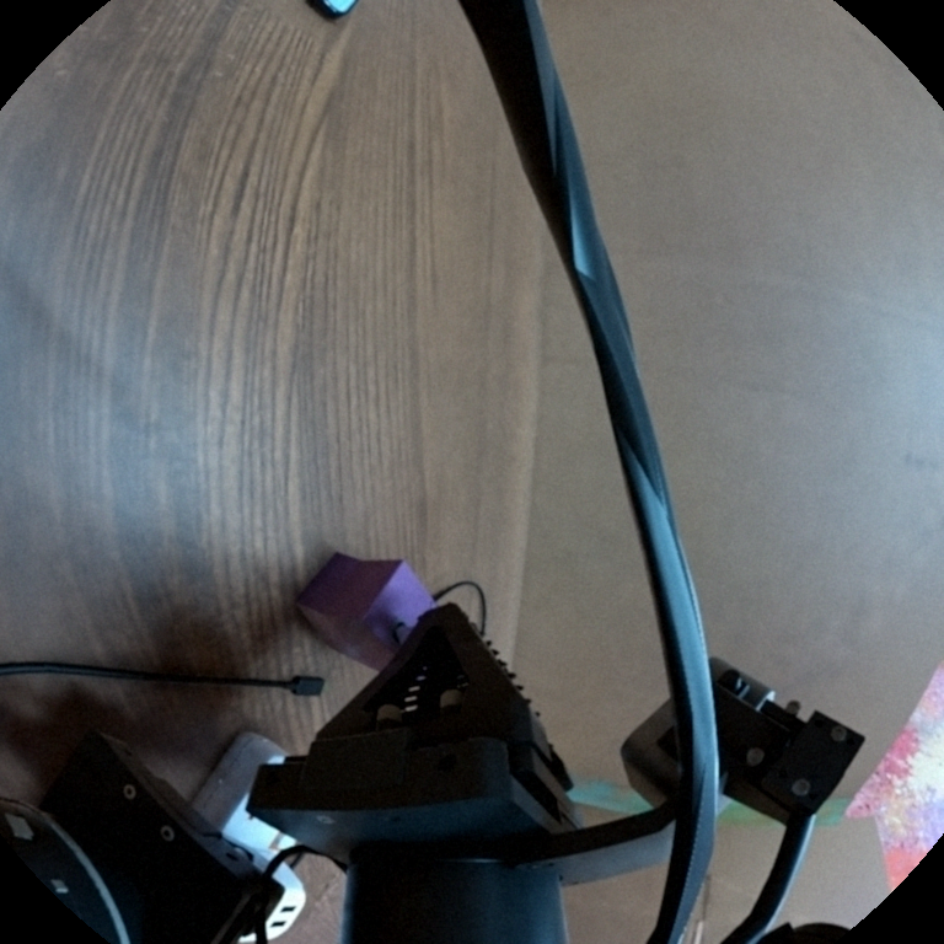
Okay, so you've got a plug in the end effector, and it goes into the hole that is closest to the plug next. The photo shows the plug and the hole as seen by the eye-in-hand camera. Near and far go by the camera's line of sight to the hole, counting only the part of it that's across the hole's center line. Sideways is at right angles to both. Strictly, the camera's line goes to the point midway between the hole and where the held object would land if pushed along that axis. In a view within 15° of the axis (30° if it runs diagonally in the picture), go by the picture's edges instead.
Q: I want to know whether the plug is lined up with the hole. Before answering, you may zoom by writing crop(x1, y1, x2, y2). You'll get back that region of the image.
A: crop(350, 570, 480, 700)
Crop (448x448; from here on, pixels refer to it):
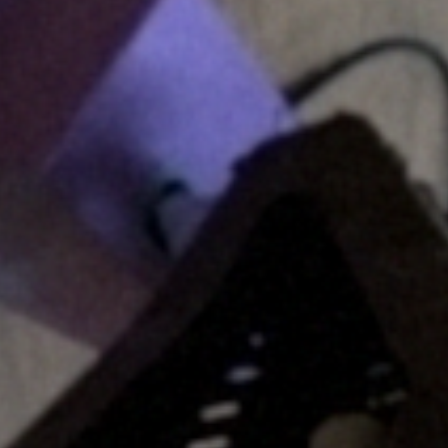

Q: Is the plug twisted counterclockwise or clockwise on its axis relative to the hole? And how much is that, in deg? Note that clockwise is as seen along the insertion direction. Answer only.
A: Clockwise, 22 degrees

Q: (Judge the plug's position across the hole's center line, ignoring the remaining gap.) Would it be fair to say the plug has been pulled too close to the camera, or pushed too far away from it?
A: pulled
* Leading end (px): [181, 237]
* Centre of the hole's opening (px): [190, 236]
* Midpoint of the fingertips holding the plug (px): [344, 202]
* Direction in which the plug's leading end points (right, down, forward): [-0.82, 0.16, 0.55]
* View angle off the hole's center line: 46 degrees
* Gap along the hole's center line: 1.4 mm
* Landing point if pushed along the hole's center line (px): [173, 236]
